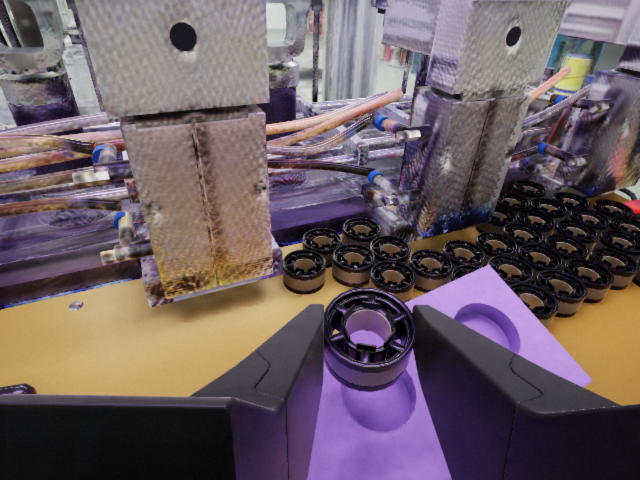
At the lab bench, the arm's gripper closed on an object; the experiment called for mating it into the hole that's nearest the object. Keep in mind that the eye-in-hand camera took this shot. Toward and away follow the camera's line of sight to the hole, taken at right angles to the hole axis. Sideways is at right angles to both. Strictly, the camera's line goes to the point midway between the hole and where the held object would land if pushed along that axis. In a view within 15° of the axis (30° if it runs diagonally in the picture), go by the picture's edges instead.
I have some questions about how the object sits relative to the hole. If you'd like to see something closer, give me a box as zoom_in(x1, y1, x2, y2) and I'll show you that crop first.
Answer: zoom_in(270, 260, 490, 480)
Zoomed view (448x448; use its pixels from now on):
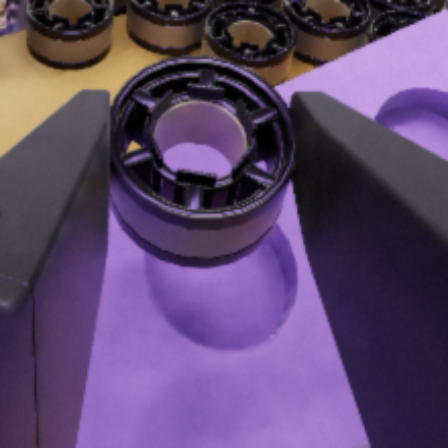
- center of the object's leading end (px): [193, 182]
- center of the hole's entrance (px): [221, 266]
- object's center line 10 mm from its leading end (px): [199, 145]
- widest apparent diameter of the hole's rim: 167 px
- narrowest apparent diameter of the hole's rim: 147 px
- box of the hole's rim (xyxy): [144, 191, 298, 351]
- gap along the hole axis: 29.3 mm
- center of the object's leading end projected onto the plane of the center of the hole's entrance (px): [165, 246]
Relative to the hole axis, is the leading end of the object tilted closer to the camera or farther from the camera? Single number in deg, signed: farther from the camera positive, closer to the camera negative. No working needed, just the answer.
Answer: -4
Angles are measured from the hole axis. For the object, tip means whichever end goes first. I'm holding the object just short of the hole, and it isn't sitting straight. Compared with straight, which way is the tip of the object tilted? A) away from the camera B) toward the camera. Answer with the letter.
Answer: B
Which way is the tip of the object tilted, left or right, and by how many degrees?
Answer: Right, 8 degrees
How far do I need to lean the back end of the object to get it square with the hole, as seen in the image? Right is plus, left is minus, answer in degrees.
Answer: 8°
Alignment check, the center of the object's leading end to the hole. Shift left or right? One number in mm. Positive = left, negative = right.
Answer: -9.9
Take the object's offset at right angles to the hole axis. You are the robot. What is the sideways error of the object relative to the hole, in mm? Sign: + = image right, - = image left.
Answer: -9.9 mm
